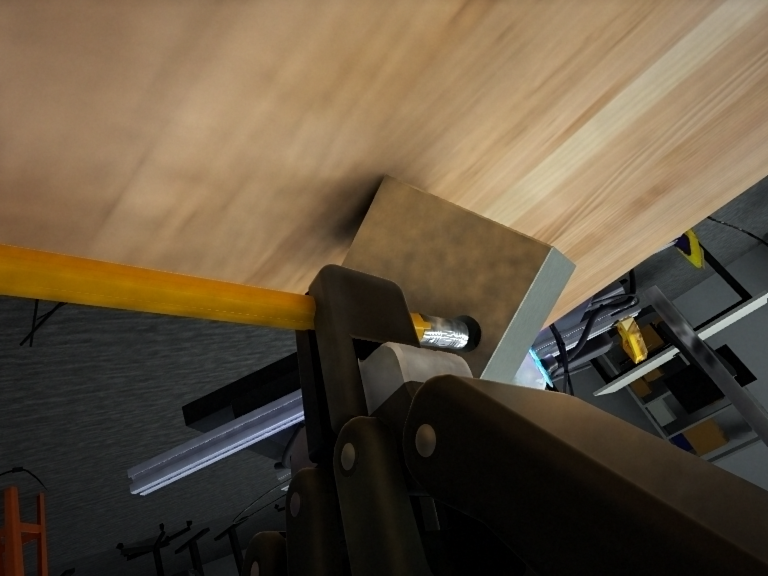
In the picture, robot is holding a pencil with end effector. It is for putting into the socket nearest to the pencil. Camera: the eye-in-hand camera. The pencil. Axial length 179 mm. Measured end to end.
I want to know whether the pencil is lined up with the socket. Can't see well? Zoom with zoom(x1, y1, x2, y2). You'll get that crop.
zoom(410, 290, 540, 420)
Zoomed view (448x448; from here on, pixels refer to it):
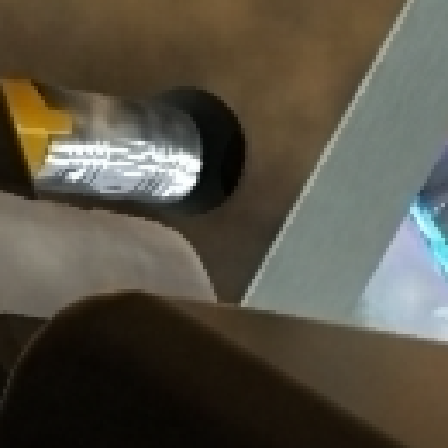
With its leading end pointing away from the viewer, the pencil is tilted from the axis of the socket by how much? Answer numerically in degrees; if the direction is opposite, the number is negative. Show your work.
If it were straight, the pencil would be seen about 26° from end-on
It's seen about 45° from end-on
Its tail end leans 45 - 26 = 19° away from the viewer, so its leading end points toward the viewer
Answer: -19
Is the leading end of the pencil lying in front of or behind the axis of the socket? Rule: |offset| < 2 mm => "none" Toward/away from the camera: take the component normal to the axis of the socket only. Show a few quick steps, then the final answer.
Leading end at [168, 156], socket at [183, 151]
Gap along the axis ≈ 3.5 mm
Pushed straight in, it lands at [187, 159]
Its miss has a component of 6.2 px toward the viewer
Scale that way ≈ 11.49 px/mm
Offset = 6.2 / 11.49 = 0.5 mm
Answer: none
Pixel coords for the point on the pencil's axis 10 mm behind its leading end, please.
[74, 142]
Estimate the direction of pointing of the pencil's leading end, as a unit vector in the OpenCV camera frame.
[0.80, 0.16, 0.58]
